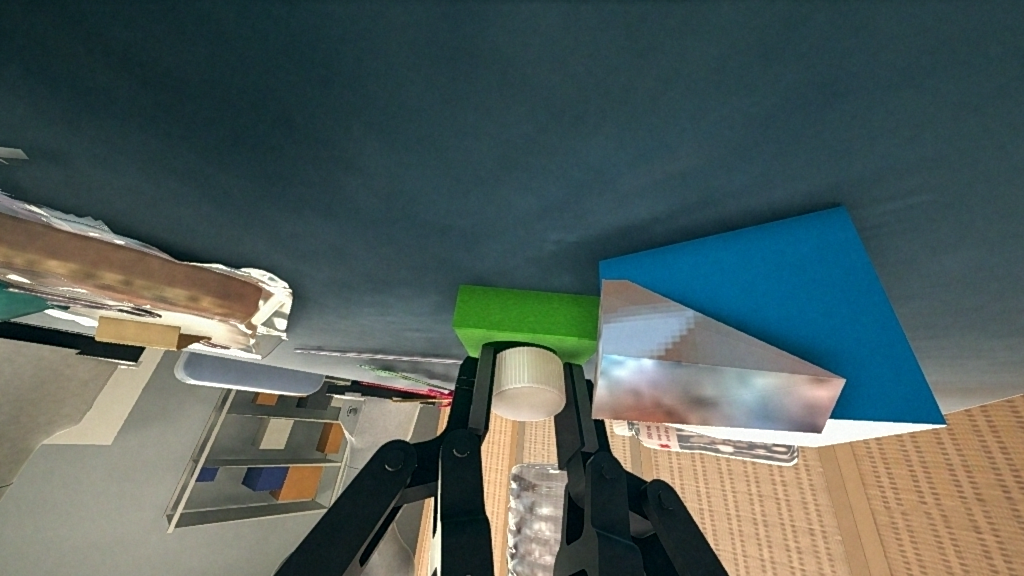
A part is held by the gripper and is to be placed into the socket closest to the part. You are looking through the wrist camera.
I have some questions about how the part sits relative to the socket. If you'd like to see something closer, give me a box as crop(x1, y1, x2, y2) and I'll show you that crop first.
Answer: crop(460, 270, 630, 440)
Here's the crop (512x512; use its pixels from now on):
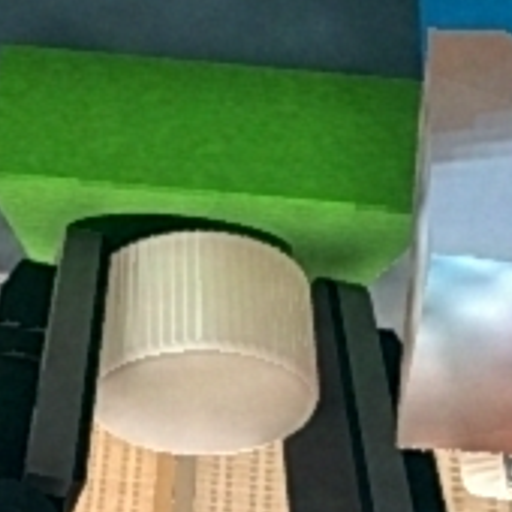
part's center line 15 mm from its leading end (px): x=200, y=390
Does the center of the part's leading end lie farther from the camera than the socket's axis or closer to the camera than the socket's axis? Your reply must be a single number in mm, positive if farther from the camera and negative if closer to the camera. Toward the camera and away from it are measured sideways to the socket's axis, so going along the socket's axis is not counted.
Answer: 3.0
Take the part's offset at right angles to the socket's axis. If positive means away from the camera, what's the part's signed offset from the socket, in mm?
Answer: +3.0 mm
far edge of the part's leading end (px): x=196, y=349
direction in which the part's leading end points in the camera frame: [0.02, -0.69, 0.73]
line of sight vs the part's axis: 58°
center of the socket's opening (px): x=177, y=244
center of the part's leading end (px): x=198, y=294
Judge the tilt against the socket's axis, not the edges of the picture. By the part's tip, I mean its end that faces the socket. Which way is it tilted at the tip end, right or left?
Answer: left
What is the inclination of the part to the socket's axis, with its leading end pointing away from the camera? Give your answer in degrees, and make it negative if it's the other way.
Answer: 22
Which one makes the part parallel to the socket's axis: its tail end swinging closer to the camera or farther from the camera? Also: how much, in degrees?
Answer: farther, 22°
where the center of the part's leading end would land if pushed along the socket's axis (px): x=201, y=250
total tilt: 22°
